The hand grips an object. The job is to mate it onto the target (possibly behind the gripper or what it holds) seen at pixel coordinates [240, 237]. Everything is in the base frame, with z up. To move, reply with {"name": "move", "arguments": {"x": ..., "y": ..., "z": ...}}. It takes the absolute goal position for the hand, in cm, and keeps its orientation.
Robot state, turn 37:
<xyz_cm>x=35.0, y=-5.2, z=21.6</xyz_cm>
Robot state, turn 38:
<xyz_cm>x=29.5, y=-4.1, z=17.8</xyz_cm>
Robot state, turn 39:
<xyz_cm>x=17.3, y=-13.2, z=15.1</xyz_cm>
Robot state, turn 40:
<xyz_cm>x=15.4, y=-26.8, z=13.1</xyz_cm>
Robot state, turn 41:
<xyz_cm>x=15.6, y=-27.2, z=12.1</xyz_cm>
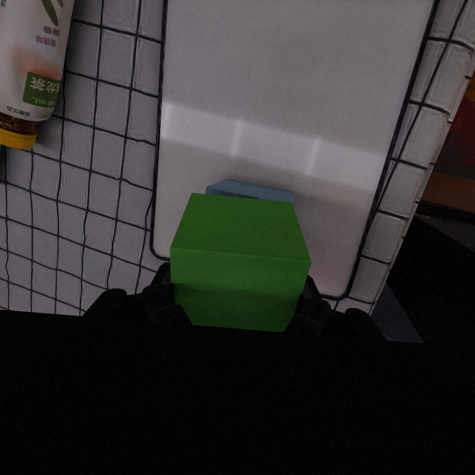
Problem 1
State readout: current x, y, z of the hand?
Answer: x=15.6, y=-27.2, z=12.1
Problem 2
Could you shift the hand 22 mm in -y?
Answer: {"name": "move", "arguments": {"x": 15.6, "y": -29.4, "z": 12.1}}
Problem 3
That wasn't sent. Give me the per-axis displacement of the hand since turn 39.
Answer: x=-1.7, y=-14.0, z=-3.0
